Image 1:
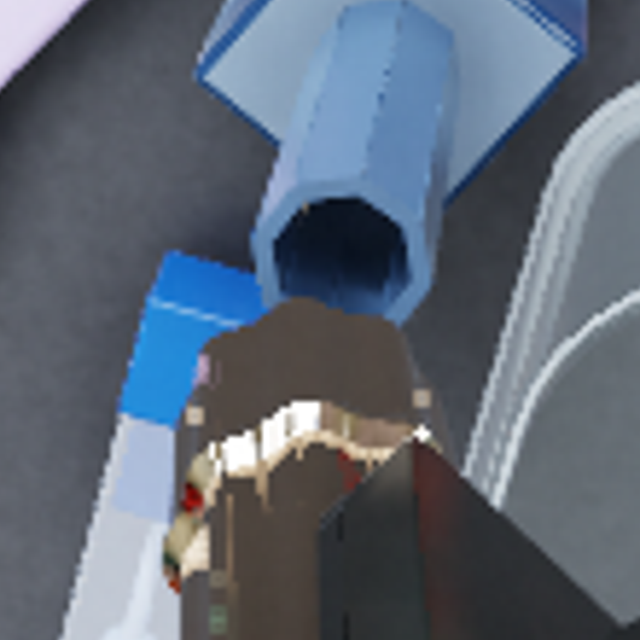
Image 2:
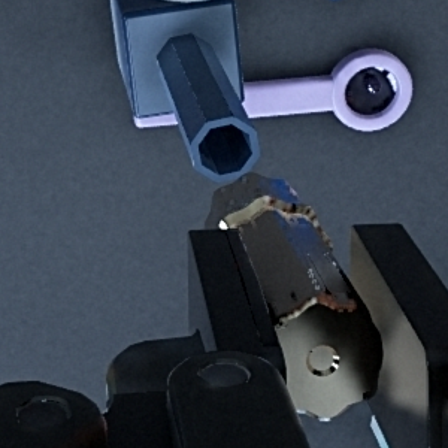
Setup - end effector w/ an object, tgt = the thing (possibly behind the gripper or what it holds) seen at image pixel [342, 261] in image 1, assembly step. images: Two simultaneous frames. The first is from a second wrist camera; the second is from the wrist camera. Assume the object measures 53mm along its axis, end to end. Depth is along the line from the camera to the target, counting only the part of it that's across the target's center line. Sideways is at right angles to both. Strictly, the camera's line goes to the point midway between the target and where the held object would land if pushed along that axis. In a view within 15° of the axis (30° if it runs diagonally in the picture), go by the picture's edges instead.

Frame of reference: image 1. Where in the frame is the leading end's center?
[308, 419]
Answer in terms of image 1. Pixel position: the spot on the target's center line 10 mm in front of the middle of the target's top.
[330, 311]
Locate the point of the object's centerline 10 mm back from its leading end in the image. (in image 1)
[316, 496]
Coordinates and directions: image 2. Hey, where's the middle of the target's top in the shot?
[225, 149]
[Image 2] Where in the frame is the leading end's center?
[255, 221]
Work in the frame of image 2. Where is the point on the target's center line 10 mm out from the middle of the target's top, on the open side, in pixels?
[235, 172]
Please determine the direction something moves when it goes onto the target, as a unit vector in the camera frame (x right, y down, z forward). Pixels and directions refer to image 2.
[-0.07, -0.29, 0.95]
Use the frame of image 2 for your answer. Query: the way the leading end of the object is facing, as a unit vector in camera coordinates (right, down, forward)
[-0.01, -0.15, 0.99]
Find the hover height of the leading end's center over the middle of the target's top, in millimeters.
29.2
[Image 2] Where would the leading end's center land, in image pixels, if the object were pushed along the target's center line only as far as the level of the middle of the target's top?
[223, 149]
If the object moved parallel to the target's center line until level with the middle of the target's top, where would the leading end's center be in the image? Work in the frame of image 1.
[346, 258]
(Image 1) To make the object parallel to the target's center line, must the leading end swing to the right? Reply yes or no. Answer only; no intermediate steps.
yes
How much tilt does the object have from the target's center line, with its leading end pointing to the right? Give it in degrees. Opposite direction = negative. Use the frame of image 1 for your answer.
-9
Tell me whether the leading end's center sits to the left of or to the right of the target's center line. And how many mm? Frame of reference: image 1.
0.3 mm right
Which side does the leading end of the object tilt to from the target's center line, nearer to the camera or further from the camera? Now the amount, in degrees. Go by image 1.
2 degrees nearer
